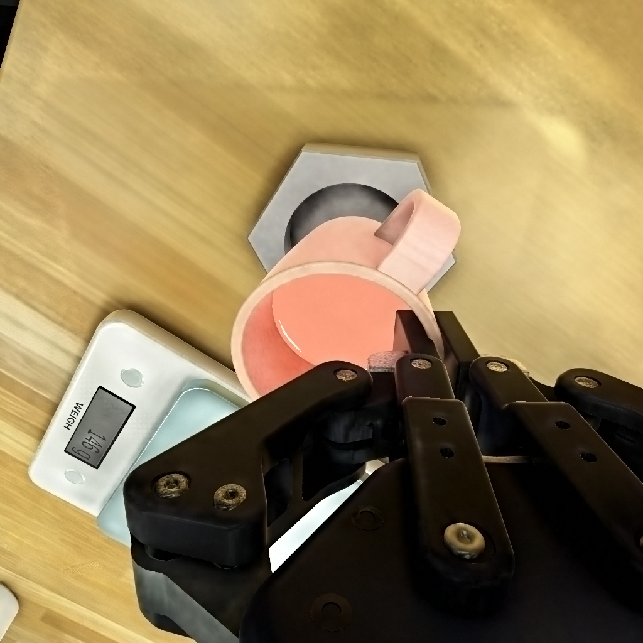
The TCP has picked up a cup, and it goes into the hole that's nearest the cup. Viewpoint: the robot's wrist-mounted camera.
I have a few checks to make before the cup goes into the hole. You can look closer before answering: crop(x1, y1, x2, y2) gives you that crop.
crop(210, 150, 460, 400)
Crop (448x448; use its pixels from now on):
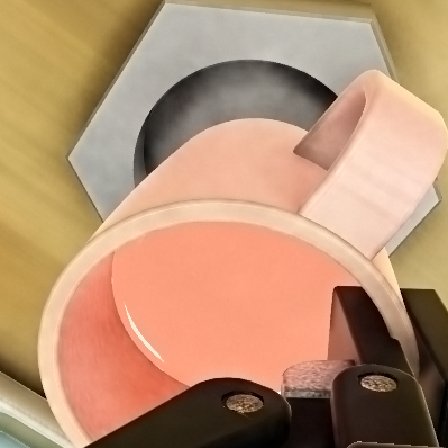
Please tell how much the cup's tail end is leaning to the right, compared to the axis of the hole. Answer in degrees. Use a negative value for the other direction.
0
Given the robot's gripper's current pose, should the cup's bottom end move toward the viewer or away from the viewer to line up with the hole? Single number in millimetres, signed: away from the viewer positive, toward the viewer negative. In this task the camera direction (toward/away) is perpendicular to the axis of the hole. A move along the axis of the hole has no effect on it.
-5.9
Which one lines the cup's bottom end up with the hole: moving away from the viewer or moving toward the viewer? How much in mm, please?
Toward, 5.9 mm
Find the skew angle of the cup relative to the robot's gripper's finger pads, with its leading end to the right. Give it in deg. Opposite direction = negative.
7
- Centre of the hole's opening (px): (249, 179)
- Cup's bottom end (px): (256, 216)
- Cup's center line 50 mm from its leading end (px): (233, 329)
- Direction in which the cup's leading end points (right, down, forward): [0.14, -0.49, 0.86]
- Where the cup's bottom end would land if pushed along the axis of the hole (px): (259, 205)
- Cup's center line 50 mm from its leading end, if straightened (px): (232, 330)
